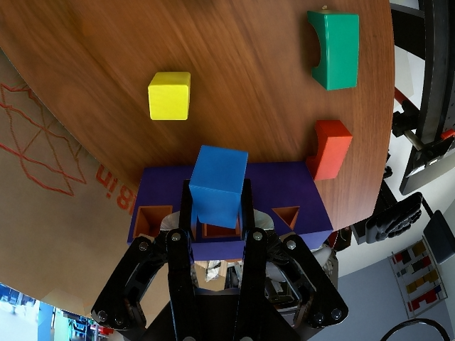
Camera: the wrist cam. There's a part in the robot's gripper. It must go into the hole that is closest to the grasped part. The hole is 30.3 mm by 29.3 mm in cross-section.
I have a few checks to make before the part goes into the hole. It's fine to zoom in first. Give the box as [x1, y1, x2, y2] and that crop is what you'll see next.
[120, 100, 290, 270]
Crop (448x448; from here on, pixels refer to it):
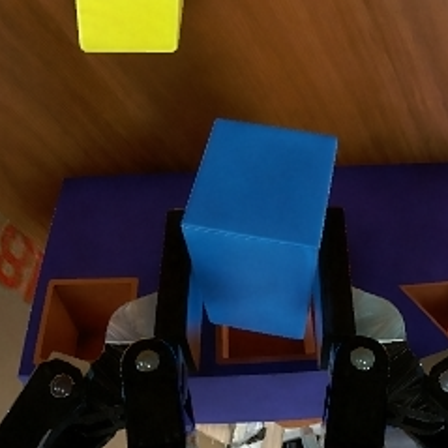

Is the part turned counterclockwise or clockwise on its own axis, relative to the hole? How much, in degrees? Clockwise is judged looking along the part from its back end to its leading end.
clockwise, 15°

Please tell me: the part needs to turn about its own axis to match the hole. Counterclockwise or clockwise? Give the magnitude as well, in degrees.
counterclockwise, 15°
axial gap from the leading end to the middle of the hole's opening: 16 mm
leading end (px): [265, 287]

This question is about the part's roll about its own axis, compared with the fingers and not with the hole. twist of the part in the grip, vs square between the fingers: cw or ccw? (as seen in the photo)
cw
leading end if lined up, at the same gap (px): [266, 289]

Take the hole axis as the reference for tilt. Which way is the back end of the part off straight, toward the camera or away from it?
Toward the camera, by 12°.

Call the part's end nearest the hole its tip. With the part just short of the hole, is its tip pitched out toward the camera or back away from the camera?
Back away from the camera

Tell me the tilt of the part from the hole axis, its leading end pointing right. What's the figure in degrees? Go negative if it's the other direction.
0
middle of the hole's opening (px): [266, 315]
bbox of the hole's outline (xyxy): [221, 276, 315, 358]
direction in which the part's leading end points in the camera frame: [-0.01, 0.55, 0.84]
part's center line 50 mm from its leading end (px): [262, 203]
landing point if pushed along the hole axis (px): [266, 314]
